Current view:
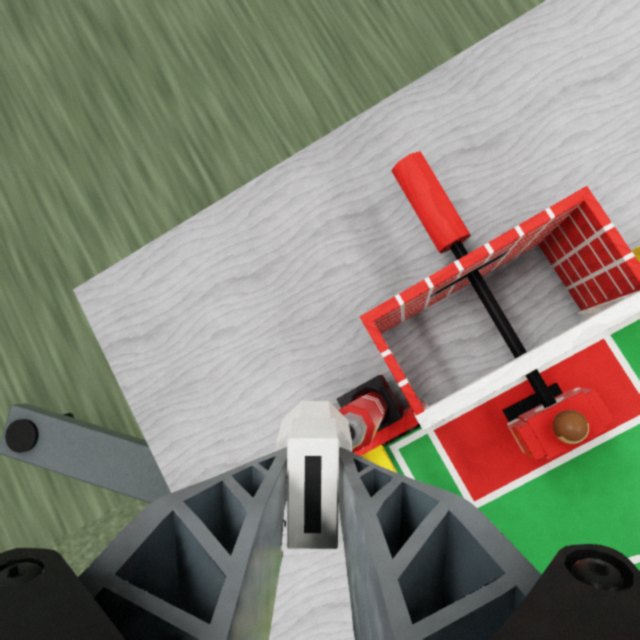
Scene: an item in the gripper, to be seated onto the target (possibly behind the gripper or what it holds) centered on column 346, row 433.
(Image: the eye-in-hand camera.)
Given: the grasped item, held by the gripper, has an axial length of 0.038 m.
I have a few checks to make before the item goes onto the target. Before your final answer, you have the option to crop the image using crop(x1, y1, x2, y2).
crop(250, 370, 390, 510)
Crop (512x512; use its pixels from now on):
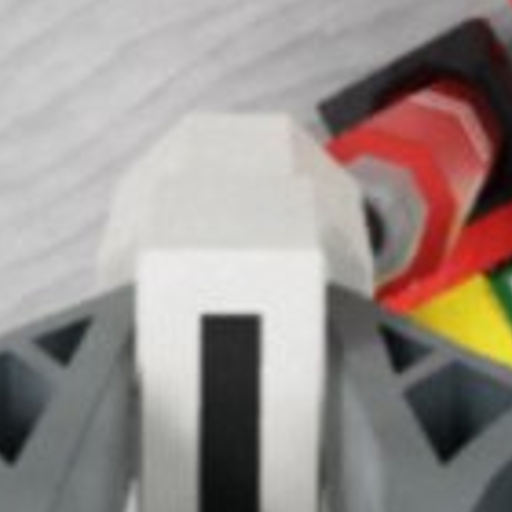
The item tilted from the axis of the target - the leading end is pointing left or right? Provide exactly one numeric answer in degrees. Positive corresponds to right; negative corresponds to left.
-8.6
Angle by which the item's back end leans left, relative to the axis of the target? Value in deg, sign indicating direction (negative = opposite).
-8.6
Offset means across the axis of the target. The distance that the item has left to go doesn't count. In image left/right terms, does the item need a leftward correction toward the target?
No
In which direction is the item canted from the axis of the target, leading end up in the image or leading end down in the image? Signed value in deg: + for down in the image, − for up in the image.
-10.0
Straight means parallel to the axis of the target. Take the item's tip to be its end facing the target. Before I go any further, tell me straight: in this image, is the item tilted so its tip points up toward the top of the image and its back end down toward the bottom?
Yes
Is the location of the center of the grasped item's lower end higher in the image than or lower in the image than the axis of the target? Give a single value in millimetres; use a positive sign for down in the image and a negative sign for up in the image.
0
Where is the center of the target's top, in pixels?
x=353, y=232
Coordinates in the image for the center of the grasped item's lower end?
x=237, y=231
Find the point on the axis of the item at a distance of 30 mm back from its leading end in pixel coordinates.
x=232, y=395
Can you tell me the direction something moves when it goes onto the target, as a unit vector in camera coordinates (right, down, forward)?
[0.15, 0.09, 0.98]
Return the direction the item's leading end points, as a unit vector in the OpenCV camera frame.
[0.00, -0.08, 1.00]
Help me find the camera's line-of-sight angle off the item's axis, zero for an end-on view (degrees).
16.2°
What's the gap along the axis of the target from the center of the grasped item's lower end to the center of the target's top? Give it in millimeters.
Can't tell exactly from nearly end-on: probably 0 to 13 mm. A look from the side would settle it.
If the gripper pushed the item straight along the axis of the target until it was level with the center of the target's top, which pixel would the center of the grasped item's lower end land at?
x=242, y=228
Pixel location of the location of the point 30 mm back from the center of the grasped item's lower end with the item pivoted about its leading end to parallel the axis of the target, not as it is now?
x=145, y=293
